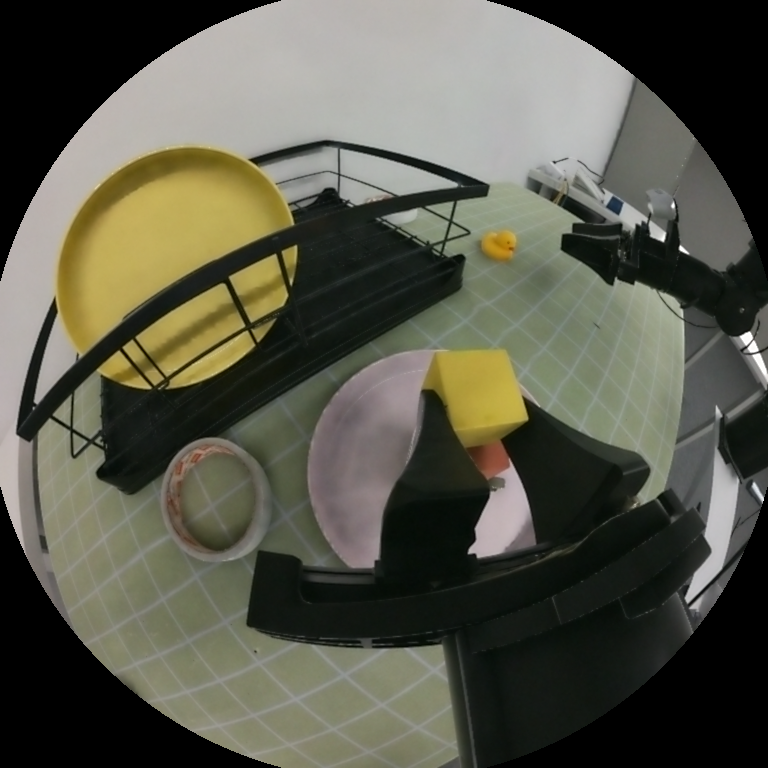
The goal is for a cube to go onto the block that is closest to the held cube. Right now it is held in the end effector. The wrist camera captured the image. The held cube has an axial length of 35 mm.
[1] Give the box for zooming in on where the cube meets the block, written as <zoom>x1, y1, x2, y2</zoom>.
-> <zoom>330, 330, 530, 530</zoom>
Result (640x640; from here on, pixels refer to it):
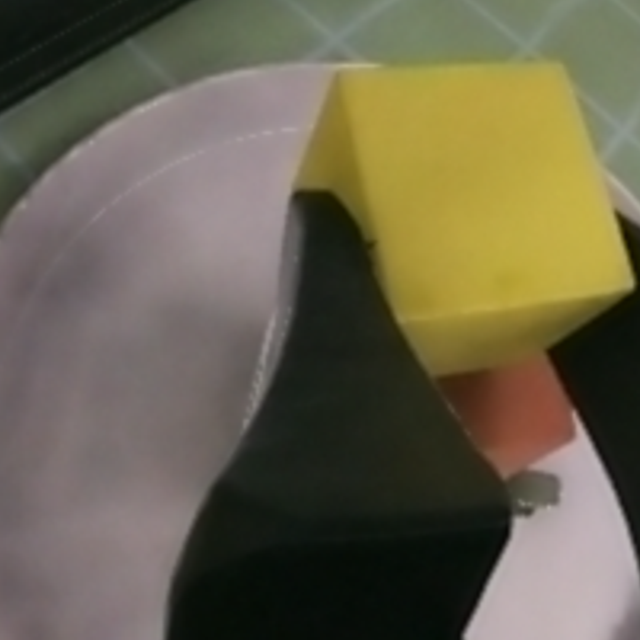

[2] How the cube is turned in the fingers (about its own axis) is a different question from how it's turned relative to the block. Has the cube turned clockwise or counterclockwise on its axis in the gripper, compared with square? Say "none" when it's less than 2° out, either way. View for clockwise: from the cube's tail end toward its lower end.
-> counterclockwise

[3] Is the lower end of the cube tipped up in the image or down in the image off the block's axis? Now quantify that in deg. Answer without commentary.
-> 3° up

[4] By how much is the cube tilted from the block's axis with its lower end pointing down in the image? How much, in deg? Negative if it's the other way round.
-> -3

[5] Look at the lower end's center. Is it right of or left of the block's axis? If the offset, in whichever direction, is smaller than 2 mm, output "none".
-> left

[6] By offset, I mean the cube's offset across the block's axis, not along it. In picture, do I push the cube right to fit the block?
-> Yes

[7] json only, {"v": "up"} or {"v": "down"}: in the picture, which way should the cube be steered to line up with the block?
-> {"v": "down"}

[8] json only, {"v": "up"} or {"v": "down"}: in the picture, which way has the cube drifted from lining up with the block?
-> {"v": "up"}

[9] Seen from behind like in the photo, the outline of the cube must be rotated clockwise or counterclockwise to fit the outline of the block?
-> clockwise

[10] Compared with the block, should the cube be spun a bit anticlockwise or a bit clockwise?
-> clockwise

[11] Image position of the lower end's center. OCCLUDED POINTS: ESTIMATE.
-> [410, 273]

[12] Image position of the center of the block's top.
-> [467, 344]

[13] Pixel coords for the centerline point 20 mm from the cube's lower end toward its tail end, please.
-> [452, 222]

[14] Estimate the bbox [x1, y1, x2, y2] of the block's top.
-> [350, 243, 581, 458]

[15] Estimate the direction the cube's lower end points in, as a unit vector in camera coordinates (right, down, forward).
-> [-0.05, 0.45, 0.89]

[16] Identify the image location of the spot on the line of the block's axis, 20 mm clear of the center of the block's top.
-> [514, 296]

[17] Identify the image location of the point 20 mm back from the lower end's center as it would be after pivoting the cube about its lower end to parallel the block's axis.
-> [450, 215]

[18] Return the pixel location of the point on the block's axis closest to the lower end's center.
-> [477, 334]

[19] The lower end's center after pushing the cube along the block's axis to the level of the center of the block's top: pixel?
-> [402, 285]
